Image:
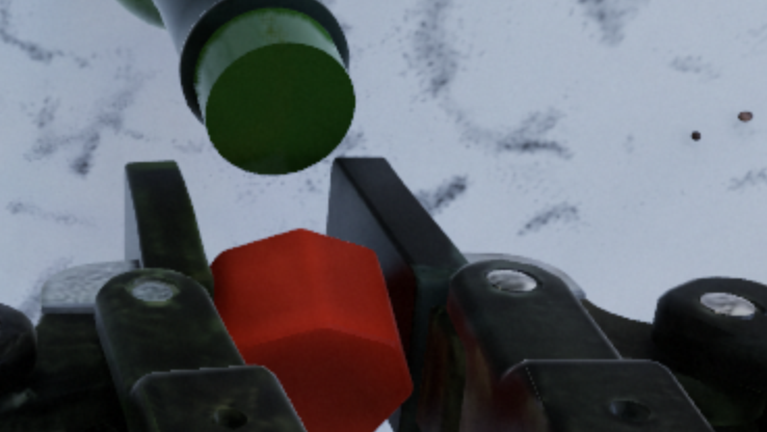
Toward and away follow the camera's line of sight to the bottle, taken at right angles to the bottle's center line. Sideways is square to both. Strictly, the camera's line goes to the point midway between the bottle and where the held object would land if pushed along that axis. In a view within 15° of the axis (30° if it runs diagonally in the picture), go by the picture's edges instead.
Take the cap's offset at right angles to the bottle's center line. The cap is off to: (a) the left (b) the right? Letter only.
a

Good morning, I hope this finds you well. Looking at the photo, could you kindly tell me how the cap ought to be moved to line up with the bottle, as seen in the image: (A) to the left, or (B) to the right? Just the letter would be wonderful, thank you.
B

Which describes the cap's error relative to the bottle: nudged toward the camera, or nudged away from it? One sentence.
It's nudged away from the camera.

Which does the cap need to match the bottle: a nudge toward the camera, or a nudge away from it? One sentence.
It needs a nudge toward the camera.

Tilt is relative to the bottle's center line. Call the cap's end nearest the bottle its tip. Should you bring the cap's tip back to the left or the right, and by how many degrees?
The left, 3°

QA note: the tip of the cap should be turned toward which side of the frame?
Left

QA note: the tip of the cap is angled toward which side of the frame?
Right

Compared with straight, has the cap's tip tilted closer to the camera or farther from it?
Closer to the camera.
